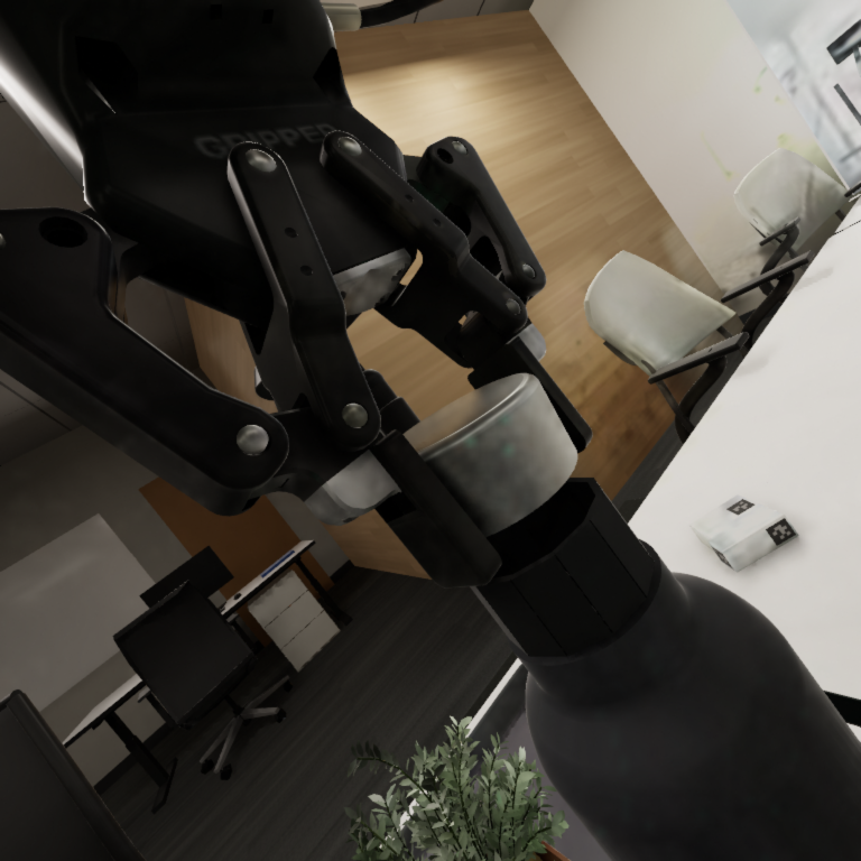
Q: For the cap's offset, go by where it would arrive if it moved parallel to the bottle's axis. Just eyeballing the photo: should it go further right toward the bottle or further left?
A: It should go further right.
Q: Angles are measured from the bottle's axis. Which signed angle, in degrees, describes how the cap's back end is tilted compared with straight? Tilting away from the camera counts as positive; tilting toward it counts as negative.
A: -6°
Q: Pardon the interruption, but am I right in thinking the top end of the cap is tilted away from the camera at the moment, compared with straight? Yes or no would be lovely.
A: No
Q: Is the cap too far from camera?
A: Yes
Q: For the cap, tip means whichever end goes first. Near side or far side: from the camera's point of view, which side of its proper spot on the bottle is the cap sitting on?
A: Far side
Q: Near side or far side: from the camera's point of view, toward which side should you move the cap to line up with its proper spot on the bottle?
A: Near side
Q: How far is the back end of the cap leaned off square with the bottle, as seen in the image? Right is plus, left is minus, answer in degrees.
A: 6°
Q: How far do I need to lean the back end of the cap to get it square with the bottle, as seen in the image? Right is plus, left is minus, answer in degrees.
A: -6°
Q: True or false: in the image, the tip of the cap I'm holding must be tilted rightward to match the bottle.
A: True
